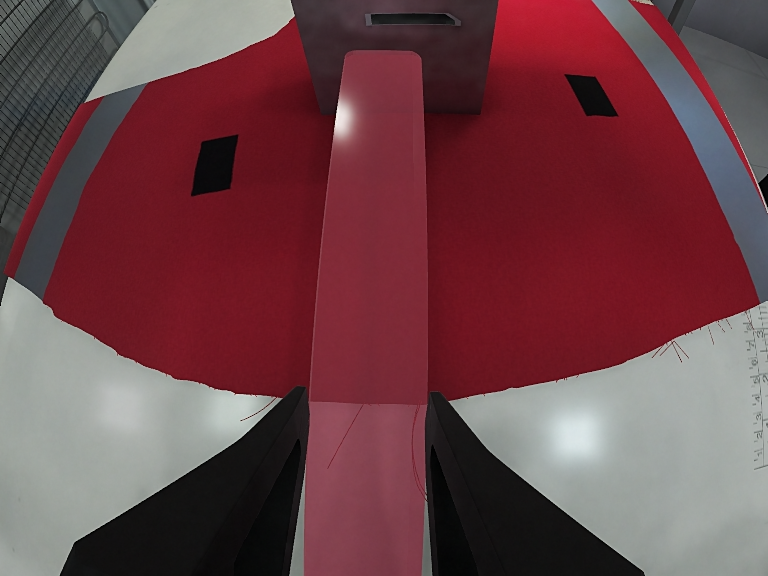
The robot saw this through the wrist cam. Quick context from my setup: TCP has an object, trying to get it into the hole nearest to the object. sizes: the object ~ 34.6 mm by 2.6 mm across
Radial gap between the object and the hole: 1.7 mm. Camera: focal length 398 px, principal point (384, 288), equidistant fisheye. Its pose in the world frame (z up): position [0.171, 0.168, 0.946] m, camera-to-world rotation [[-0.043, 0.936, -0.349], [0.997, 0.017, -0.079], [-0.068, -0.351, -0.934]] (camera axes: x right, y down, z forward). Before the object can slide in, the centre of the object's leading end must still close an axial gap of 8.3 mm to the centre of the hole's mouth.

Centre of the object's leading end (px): (383, 52)
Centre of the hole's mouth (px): (413, 18)
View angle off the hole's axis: 31°
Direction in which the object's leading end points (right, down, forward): [0.03, -0.95, 0.32]
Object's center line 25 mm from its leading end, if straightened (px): (380, 85)
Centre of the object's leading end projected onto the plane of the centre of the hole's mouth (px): (384, 42)

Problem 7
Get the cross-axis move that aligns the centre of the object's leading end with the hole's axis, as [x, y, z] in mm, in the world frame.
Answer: [0.0, 13.9, 13.8]

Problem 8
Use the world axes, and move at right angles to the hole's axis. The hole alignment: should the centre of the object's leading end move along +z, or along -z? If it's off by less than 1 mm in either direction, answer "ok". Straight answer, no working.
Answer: +z

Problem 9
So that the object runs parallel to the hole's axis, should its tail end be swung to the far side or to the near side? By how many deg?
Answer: Near side, 2°

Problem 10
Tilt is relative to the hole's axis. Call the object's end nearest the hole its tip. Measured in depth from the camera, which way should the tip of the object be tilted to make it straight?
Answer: Away from the camera

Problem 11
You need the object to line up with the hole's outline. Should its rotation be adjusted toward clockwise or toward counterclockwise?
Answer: It should be adjusted toward counterclockwise.

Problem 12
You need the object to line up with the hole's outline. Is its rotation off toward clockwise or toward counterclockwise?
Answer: It's off toward clockwise.

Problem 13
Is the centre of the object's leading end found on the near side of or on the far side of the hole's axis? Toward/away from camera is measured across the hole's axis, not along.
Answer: Far side

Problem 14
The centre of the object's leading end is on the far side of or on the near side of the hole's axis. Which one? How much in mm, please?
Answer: Far side, 14.9 mm

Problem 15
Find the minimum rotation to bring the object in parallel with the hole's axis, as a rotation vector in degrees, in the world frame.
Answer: [0, -2, -1]

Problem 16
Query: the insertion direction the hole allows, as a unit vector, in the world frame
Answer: [-1.00, 0.00, 0.00]

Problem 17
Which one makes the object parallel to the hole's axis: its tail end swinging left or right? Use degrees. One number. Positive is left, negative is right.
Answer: 1
